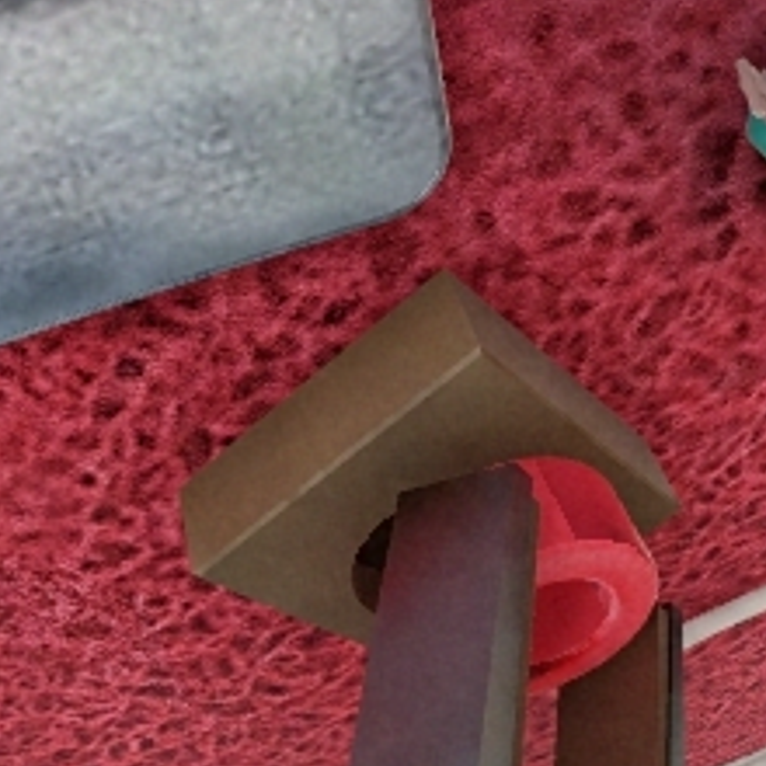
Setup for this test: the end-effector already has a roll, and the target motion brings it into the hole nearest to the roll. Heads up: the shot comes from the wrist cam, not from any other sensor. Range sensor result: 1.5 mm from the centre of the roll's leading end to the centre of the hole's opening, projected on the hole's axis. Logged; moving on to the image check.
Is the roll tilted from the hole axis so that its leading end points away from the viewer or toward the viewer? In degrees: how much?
away, 3.4°
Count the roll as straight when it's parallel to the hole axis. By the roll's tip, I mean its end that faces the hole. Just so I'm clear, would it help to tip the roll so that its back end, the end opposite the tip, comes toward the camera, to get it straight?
No
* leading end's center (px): (506, 538)
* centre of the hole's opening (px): (464, 555)
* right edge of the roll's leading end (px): (612, 493)
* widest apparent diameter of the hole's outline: 233 px
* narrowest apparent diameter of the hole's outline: 129 px
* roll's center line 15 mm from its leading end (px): (546, 625)
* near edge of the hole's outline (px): (436, 490)
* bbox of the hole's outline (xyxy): [351, 477, 574, 623]
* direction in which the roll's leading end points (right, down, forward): [-0.36, -0.61, 0.71]
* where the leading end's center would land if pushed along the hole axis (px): (502, 530)
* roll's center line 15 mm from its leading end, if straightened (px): (544, 630)
